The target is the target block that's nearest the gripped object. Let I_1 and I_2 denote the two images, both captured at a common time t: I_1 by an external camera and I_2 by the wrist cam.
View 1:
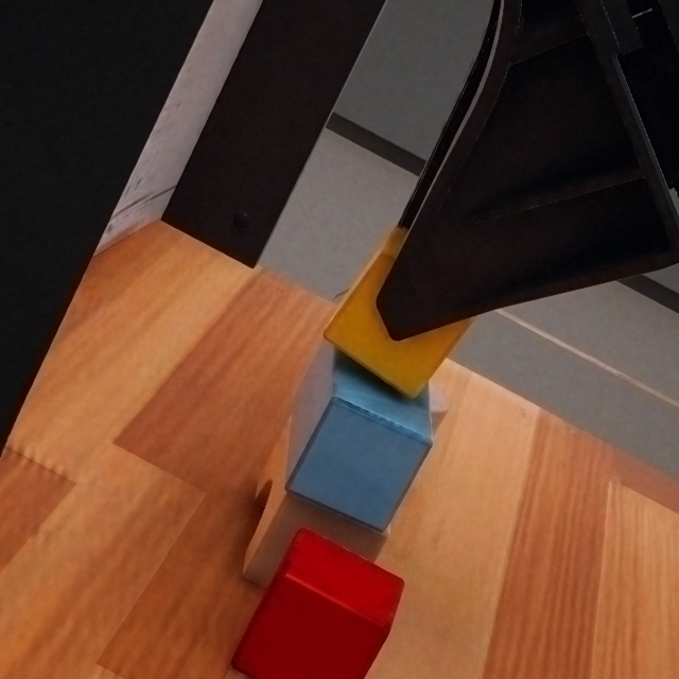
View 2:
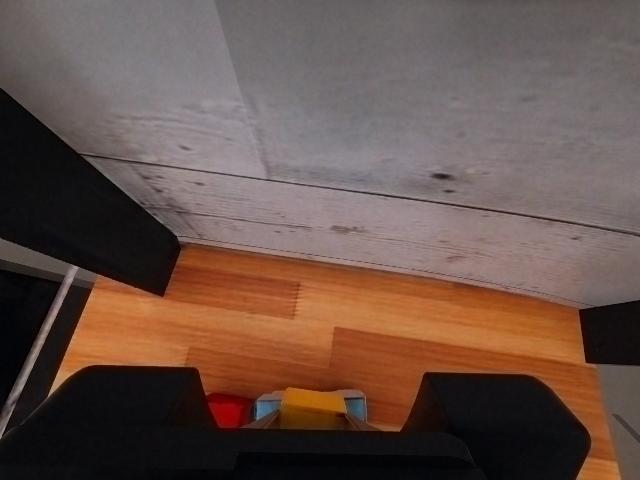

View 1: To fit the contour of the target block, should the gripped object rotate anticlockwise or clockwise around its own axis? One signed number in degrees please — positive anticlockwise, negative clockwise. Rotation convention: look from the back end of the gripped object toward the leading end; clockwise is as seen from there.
+9

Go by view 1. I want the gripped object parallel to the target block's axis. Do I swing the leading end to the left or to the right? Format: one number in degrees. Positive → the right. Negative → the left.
+8

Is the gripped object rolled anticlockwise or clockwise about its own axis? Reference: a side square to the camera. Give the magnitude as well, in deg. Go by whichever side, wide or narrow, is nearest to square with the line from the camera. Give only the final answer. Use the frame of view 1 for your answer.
4° anticlockwise
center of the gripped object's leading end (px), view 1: (374, 352)
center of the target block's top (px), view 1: (383, 374)
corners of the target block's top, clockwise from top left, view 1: (336, 312), (428, 354), (435, 443), (331, 397)
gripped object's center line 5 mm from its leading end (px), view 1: (384, 338)
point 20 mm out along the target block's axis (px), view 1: (416, 311)
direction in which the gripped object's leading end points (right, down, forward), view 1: [-0.56, 0.76, 0.33]
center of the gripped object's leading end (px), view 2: (311, 420)
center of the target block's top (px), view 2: (310, 429)
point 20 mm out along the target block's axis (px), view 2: (309, 439)
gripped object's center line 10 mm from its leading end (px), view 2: (310, 428)
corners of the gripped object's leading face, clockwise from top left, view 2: (287, 386), (343, 394), (336, 456), (278, 447)
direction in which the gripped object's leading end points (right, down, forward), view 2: [0.00, 0.20, 0.98]
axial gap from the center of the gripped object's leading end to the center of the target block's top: 4 mm
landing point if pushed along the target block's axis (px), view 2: (311, 418)
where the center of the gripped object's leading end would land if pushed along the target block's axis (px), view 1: (366, 366)

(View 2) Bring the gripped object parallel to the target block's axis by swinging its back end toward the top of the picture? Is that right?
yes

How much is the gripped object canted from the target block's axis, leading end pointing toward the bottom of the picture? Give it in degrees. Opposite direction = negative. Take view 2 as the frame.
-8
